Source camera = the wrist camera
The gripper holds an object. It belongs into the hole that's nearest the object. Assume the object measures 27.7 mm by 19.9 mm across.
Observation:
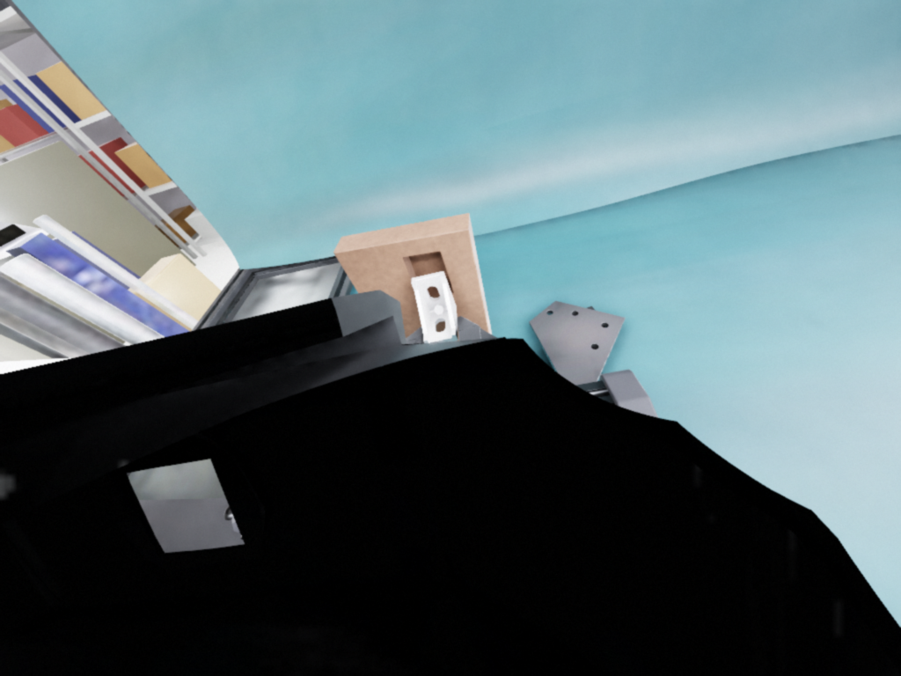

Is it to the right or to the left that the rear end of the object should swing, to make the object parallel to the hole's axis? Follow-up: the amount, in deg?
5 degrees left

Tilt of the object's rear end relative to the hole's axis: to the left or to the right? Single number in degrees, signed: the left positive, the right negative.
-5

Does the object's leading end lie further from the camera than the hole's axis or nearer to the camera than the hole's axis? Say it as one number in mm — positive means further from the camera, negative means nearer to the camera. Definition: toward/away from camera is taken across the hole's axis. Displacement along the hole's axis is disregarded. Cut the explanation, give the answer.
6.3

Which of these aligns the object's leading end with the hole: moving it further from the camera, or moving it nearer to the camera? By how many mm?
6.3 mm nearer

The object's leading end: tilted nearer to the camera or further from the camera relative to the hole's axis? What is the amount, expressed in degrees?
4 degrees further

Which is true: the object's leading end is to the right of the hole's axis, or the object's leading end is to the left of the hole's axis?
right

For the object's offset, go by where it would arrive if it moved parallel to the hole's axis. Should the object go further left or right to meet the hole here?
left
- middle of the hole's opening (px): (428, 276)
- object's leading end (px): (434, 293)
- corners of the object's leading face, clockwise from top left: (410, 278), (444, 270), (456, 306), (425, 313)
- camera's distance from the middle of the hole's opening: 18.0 cm
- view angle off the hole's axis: 40 degrees
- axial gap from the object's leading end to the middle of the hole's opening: 6.6 mm
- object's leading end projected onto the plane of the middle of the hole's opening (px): (435, 285)
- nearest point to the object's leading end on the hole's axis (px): (427, 283)
